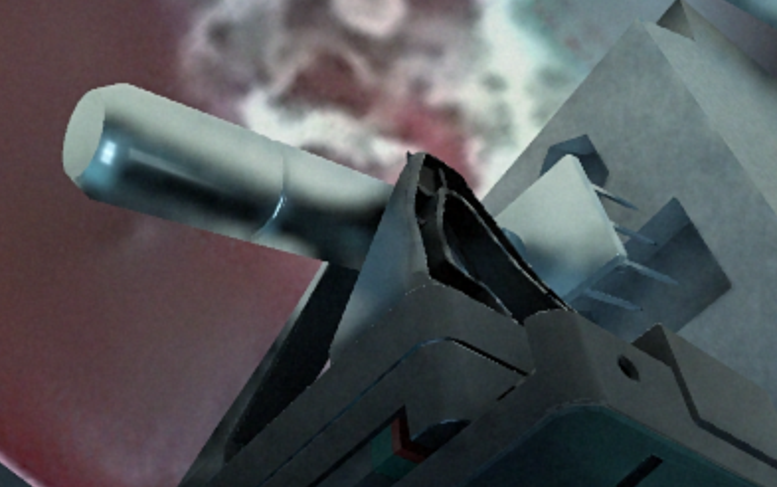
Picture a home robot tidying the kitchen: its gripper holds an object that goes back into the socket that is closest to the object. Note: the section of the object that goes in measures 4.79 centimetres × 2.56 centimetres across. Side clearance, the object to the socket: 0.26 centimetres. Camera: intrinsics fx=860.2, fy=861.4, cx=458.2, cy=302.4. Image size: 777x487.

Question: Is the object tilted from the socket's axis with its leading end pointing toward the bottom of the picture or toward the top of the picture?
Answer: down

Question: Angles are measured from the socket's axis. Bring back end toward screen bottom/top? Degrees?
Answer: Toward screen bottom, 8°

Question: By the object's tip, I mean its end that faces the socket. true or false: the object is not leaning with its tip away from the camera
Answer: false

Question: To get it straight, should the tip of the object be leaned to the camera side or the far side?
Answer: Lean it 5° to the camera side.
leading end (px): (590, 297)
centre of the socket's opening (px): (635, 299)
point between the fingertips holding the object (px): (401, 208)
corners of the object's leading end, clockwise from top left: (513, 308), (639, 207), (680, 284), (544, 381)
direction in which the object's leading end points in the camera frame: [0.68, 0.18, 0.71]
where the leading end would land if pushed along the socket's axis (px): (634, 300)
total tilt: 10 degrees
